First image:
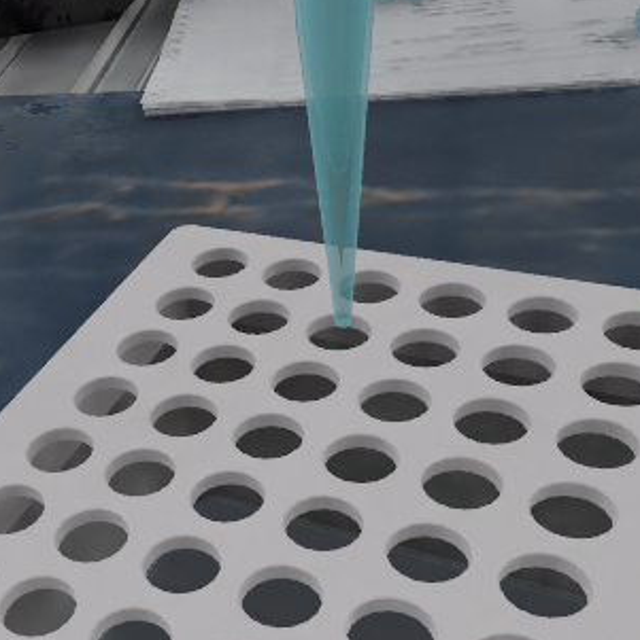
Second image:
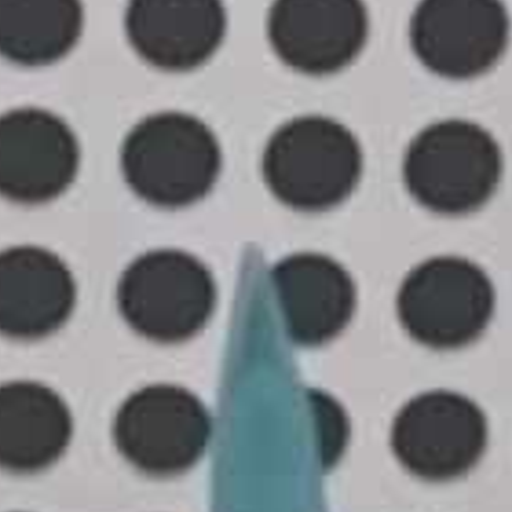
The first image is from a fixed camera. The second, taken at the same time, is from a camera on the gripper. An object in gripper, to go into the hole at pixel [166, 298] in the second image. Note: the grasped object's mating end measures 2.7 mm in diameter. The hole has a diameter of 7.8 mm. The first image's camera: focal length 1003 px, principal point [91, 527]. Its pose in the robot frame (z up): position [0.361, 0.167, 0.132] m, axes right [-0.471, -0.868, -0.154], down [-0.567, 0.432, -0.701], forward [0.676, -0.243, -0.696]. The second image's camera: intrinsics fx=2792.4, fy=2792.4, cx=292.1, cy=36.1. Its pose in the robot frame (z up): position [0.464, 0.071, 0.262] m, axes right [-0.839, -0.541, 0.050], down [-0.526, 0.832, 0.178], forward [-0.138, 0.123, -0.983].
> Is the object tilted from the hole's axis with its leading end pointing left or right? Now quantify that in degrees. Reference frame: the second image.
right, 1°
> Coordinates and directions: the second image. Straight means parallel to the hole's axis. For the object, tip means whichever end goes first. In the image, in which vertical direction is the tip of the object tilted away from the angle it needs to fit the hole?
Up
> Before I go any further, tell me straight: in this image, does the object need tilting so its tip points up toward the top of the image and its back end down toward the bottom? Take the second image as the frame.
No
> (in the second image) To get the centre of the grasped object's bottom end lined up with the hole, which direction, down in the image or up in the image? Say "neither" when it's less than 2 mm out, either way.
down
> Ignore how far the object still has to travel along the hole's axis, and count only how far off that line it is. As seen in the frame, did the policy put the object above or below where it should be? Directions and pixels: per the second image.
Above
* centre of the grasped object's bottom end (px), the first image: [343, 323]
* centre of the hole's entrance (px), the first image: [268, 434]
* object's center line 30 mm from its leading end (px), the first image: [335, 32]
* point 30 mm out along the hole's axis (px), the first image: [258, 181]
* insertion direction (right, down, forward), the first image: [0.15, 0.70, 0.70]
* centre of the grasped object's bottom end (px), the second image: [252, 252]
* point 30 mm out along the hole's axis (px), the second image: [169, 423]
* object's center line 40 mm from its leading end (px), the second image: [266, 483]
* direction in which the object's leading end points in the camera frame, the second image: [-0.03, -0.25, 0.97]
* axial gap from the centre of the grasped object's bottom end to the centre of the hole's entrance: 12 mm
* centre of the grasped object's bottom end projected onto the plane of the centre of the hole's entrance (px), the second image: [247, 213]
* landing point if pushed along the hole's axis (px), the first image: [341, 409]
